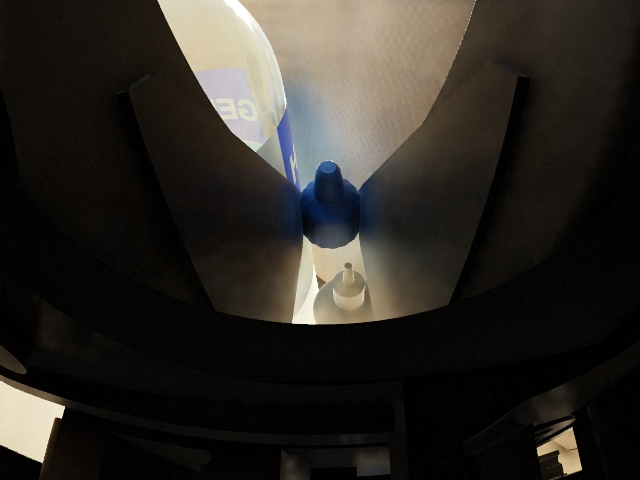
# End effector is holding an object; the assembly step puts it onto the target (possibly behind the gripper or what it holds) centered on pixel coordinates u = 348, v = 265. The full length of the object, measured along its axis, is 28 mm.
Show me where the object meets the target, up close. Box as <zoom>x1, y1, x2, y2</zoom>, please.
<zoom>280, 150, 430, 300</zoom>
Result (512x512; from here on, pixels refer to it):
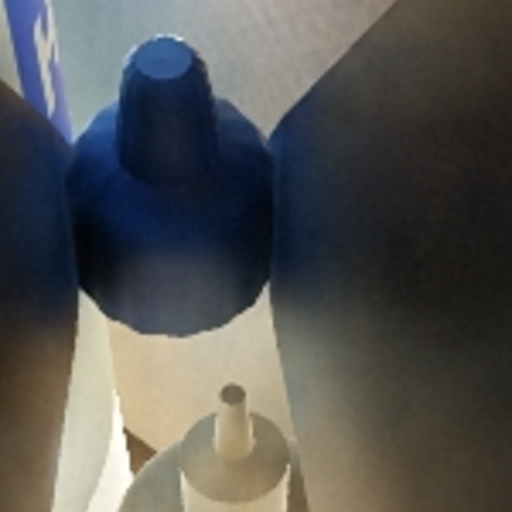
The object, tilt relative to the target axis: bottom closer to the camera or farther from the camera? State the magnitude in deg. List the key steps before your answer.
If it were straight, the object would be seen about 42° from end-on
It's seen about 32° from end-on
Its upper end leans 42 - 32 = 10° closer to the camera, so its bottom points farther from the camera
Answer: farther, 10°
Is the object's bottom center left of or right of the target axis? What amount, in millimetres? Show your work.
Bottom at x=173, y=246, target at x=232, y=394
Gap along the axis ≈ 26.7 mm
Pushed straight on, it lands at x=187, y=398
Its miss has a component of 45.7 px left
Scale that way ≈ 8.58 px/mm
Offset = 45.7 / 8.58 = 5.3 mm
Answer: left, 5.3 mm
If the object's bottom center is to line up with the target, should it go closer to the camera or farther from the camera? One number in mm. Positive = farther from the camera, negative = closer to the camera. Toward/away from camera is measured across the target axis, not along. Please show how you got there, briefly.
Bottom at x=173, y=246, target at x=232, y=394
Gap along the axis ≈ 26.7 mm
Pushed straight on, it lands at x=187, y=398
Its miss has a component of 1.4 px closer to the camera
Scale that way ≈ 7.13 px/mm
Offset = 1.4 / 7.13 = 0.2 mm
Answer: 0.2
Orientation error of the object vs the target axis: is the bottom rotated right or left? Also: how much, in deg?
left, 1°
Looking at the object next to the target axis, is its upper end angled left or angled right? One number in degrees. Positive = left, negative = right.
-1
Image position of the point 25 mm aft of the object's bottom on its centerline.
x=165, y=81
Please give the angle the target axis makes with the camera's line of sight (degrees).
34°
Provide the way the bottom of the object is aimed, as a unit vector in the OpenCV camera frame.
[0.06, 0.48, 0.88]
